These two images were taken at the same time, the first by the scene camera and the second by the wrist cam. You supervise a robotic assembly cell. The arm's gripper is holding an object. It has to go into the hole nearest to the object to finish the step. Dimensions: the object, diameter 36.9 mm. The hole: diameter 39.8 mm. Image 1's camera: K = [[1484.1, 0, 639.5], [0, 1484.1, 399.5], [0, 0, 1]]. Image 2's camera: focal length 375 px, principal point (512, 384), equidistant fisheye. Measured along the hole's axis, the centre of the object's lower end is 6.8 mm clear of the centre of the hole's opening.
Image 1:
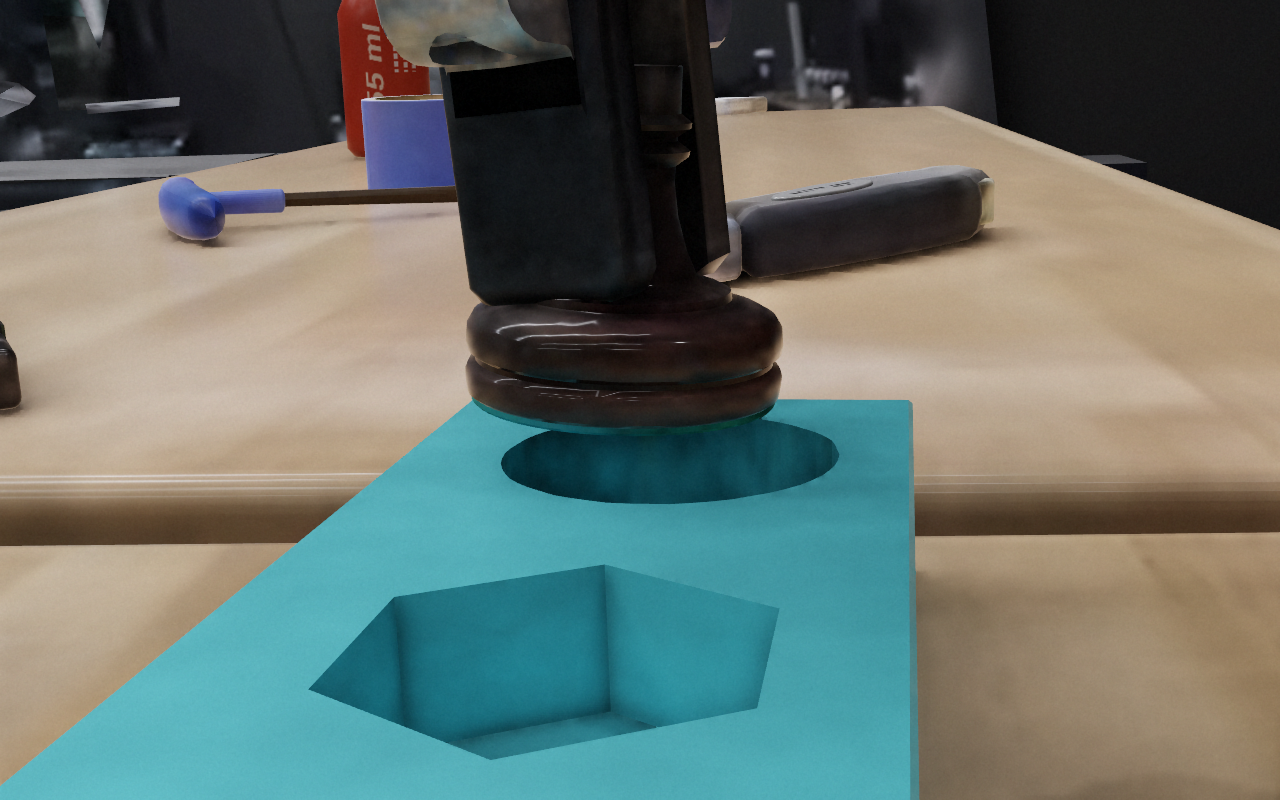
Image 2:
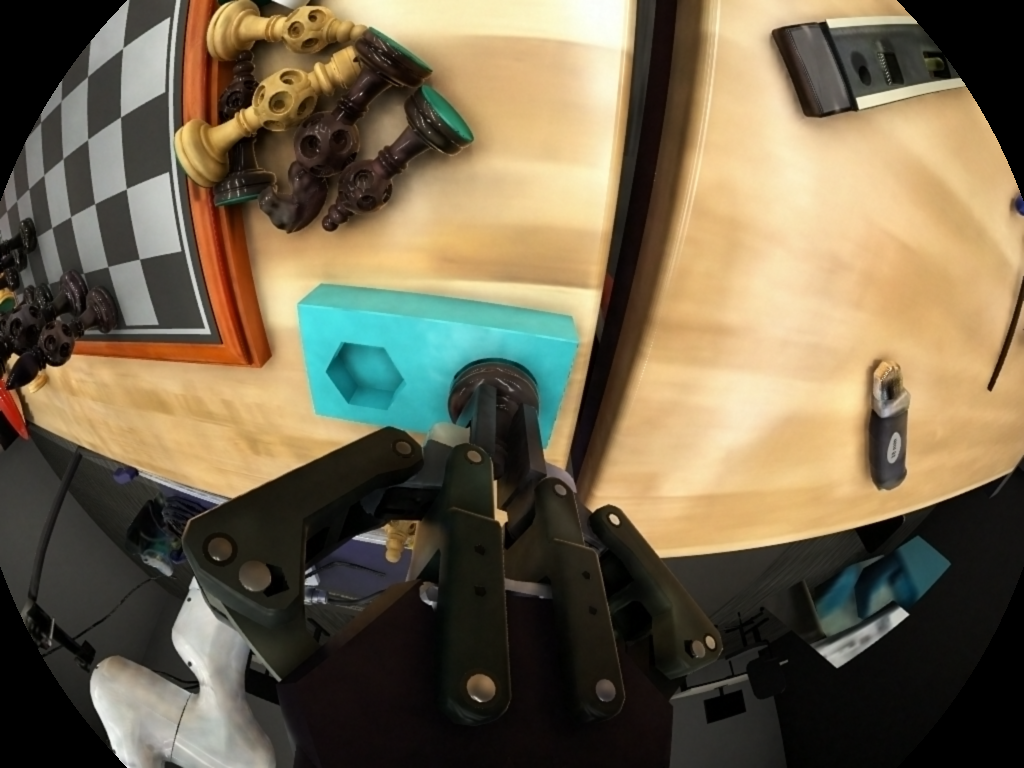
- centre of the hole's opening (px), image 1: (668, 454)
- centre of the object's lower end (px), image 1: (623, 398)
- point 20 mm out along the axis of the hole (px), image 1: (663, 286)
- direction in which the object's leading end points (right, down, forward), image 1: [-0.02, 0.97, 0.24]
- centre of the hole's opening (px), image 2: (494, 396)
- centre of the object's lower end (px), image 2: (494, 396)
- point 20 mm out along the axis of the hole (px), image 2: (491, 427)
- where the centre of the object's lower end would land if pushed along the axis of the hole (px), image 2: (495, 387)
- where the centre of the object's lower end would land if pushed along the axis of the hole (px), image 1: (625, 454)
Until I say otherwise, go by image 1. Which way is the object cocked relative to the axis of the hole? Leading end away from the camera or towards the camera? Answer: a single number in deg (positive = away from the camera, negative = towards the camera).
1
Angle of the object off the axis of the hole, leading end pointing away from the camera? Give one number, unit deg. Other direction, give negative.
1
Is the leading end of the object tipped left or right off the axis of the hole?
left
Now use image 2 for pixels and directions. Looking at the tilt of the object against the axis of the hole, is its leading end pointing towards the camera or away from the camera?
towards
